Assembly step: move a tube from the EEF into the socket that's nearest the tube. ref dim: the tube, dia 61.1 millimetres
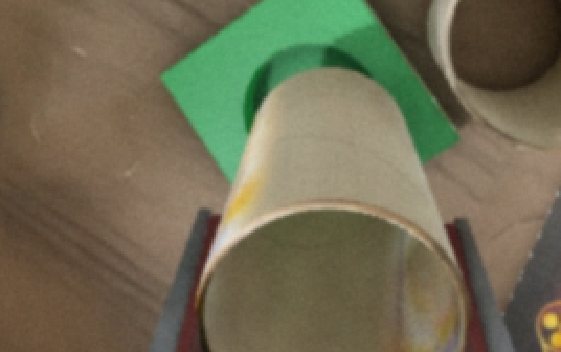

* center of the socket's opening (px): (311, 114)
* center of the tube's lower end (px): (329, 141)
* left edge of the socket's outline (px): (243, 111)
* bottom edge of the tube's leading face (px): (329, 211)
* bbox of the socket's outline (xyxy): [243, 43, 382, 184]
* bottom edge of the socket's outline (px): (311, 184)
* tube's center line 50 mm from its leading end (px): (330, 211)
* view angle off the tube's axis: 25°
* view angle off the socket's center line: 15°
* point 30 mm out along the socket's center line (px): (298, 129)
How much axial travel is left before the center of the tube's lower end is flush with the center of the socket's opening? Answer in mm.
Unclear at this size: probably 6 to 30 mm. A closer look would settle it.
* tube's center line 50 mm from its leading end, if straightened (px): (306, 182)
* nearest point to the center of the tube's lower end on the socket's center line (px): (302, 124)
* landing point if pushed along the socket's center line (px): (336, 129)
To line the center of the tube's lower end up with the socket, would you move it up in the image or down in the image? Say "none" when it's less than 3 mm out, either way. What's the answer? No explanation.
up
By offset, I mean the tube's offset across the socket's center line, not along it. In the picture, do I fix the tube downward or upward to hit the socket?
Fix it upward in the picture.
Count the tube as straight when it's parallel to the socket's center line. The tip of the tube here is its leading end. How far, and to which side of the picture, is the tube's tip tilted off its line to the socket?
8° to the left
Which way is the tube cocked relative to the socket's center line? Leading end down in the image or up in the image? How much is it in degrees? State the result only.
up, 10°
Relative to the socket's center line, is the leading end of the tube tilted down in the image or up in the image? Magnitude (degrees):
up, 10°
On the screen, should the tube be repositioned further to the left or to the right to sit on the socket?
It should be repositioned further to the left.
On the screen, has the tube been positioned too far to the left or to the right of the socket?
It has been positioned too far to the right.
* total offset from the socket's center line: 12.6 mm
